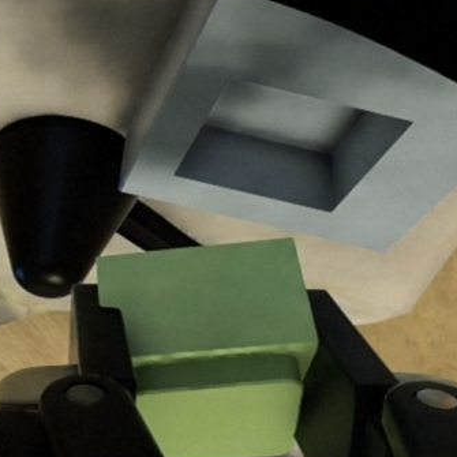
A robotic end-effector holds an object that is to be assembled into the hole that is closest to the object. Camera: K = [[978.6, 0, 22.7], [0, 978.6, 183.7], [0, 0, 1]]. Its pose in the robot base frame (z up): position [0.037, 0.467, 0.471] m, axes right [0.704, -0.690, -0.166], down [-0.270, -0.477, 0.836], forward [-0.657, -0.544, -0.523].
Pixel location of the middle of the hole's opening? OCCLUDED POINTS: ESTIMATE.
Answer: [285, 150]
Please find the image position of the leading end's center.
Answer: [194, 299]
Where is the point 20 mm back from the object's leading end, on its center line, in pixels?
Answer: [210, 404]
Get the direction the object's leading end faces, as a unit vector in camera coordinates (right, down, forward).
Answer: [-0.02, -0.77, 0.64]
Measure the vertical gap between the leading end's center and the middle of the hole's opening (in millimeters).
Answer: 32.2 mm
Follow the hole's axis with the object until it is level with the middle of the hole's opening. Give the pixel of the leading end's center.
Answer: [207, 148]
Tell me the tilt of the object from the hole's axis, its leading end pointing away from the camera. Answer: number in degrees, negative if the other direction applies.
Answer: 6
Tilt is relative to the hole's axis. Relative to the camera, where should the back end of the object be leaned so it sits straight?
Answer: Away from the camera
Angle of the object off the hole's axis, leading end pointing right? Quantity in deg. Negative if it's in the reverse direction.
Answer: -12
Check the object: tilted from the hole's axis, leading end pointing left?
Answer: yes
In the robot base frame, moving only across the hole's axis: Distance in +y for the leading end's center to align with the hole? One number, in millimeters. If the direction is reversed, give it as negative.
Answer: -7.9
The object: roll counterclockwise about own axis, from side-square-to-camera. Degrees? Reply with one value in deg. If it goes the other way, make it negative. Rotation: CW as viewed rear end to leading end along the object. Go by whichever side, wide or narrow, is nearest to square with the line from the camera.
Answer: -4
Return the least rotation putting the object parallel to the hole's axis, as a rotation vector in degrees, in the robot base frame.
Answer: [-2, -13, 0]
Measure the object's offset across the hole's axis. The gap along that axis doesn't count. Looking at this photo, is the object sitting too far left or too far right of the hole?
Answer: It's sitting too far left.
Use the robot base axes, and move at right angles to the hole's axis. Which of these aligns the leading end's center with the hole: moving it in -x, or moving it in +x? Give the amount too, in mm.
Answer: +x, 12.0 mm
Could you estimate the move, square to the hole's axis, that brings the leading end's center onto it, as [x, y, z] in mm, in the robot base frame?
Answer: [12.0, -7.9, 0.0]
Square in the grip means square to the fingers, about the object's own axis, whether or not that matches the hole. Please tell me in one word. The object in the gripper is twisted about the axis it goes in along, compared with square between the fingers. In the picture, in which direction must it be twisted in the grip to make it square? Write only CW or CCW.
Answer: CW
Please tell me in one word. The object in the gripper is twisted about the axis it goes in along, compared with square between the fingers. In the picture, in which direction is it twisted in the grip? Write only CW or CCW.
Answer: CCW
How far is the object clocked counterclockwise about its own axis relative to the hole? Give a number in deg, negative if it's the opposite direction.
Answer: 18
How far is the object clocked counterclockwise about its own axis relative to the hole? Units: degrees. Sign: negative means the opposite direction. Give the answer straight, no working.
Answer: 18
